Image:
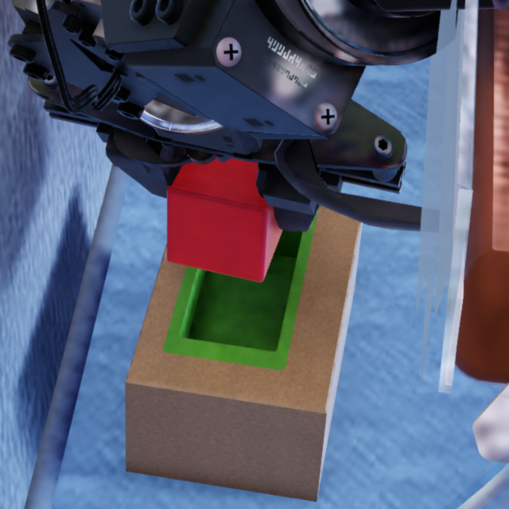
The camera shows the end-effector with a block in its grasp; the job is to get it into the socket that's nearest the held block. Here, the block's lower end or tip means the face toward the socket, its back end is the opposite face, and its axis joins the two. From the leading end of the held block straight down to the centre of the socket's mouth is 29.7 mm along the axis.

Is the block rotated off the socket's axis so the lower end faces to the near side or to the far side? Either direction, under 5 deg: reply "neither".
neither
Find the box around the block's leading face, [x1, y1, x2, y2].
[165, 135, 312, 284]
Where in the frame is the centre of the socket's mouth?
[244, 276]
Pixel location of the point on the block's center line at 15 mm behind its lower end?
[243, 170]
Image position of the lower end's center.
[241, 206]
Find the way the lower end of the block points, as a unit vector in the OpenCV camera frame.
[-0.04, 0.71, 0.71]
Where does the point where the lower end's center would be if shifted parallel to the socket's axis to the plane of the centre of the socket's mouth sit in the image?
[237, 276]
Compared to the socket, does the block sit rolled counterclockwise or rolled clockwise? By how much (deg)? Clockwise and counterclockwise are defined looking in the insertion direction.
Clockwise, 6 deg
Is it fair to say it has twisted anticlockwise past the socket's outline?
No
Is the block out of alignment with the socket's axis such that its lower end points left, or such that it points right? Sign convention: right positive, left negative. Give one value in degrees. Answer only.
0
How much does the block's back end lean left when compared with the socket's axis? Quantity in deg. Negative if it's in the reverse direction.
0
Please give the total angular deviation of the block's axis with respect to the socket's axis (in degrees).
1 deg
